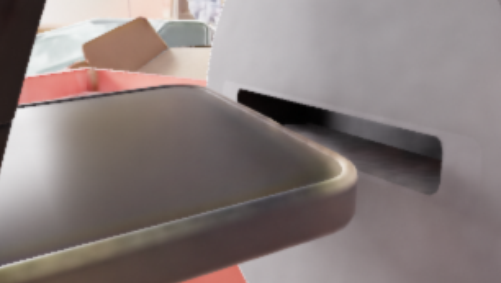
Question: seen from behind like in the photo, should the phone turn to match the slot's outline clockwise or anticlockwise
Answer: anticlockwise
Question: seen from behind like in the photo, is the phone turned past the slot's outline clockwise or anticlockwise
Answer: clockwise
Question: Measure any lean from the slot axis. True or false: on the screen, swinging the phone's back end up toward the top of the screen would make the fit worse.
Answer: False
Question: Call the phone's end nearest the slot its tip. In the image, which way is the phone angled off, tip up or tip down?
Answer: Tip up
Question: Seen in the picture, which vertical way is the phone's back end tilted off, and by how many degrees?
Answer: Down, 6°
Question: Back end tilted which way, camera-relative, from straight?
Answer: Away from the camera.
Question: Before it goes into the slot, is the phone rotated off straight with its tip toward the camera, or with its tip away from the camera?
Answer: It's rotated with its tip toward the camera.
